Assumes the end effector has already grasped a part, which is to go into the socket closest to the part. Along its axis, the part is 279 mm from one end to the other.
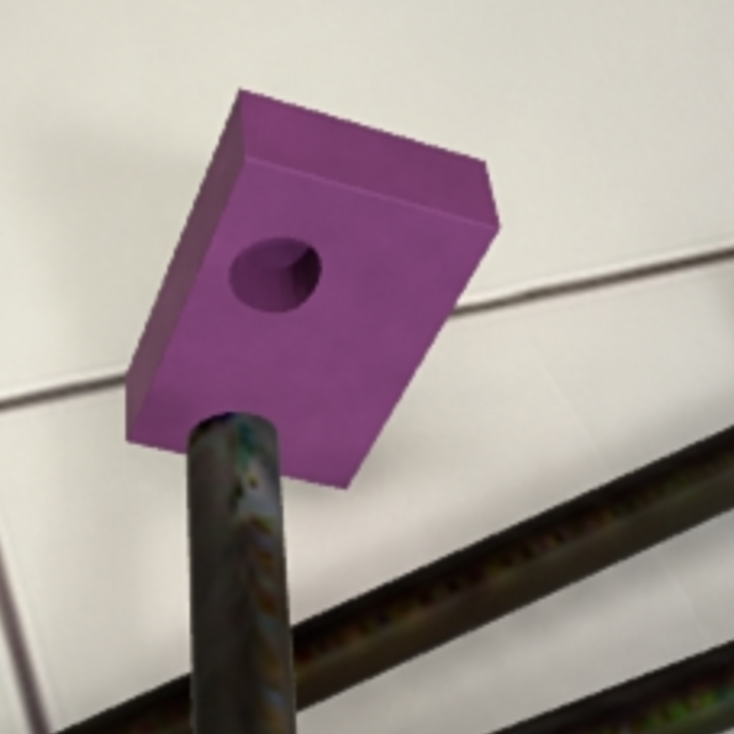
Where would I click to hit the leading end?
(233, 443)

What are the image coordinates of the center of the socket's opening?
(276, 275)

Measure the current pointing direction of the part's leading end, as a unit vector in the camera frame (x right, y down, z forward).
[-0.04, -0.84, 0.55]

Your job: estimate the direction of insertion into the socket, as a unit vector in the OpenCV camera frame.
[-0.05, -0.81, 0.59]

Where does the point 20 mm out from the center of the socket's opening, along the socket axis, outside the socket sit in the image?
(283, 343)

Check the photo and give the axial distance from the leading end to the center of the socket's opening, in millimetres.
35.4

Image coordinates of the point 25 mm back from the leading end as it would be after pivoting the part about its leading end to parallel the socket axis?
(239, 542)

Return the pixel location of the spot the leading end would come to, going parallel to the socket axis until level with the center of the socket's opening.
(226, 319)

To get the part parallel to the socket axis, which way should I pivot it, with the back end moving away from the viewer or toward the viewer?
toward

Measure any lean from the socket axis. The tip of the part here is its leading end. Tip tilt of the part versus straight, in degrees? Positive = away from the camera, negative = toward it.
-3.1°

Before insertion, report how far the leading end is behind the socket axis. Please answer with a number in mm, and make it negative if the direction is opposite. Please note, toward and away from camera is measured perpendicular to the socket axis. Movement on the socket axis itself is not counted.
10.2
